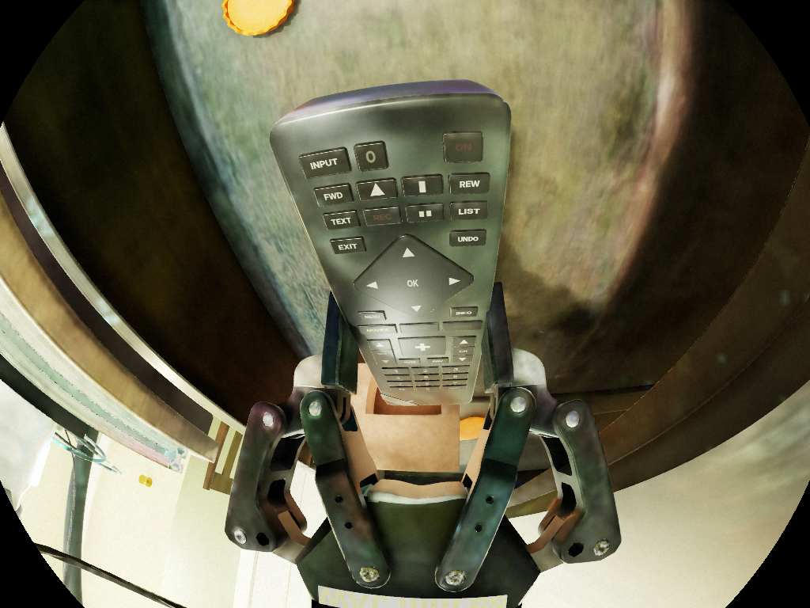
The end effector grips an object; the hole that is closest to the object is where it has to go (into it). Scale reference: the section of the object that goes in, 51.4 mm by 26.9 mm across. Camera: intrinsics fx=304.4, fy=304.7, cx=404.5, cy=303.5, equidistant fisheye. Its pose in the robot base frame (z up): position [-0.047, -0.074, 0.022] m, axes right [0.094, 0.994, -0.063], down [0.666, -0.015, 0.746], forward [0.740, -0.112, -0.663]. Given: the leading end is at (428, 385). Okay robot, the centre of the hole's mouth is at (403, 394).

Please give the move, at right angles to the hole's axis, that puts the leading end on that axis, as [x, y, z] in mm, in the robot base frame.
[0.7, -18.3, 2.4]
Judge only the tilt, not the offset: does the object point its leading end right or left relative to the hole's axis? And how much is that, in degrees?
0.8° right
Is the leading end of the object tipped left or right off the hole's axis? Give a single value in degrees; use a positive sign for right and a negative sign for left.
0.8
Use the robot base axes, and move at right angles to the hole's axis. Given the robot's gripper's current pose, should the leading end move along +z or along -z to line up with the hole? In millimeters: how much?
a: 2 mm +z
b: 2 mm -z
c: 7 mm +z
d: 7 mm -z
a
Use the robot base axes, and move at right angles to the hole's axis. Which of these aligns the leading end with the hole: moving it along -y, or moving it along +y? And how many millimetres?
18 mm -y
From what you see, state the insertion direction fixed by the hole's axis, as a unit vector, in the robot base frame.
[0.96, 0.00, -0.29]
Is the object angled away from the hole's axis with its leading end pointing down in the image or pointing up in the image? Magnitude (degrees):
12.7° down
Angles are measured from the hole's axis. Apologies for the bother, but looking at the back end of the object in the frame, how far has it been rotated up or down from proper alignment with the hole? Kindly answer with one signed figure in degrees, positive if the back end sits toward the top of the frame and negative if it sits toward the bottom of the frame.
+12.7°
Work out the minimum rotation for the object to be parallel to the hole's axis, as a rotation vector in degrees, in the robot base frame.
[0, 13, -1]
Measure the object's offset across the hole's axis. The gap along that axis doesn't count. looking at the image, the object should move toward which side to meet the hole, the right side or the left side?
the left side
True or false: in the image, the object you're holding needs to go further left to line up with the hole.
True
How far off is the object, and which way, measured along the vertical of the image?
2 mm toward the top
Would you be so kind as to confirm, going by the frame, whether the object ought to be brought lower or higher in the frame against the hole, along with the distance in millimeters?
Lower, 2 mm
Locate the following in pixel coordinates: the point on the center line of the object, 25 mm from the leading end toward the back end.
(426, 368)
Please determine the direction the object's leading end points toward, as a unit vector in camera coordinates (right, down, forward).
[0.12, 0.61, 0.78]
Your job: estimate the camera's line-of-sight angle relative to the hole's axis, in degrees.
10.2
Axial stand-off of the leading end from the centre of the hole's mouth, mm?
Can't tell exactly when looking along the axis: roughly 20 to 42 mm. A side view would help.
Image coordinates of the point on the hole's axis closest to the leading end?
(399, 389)
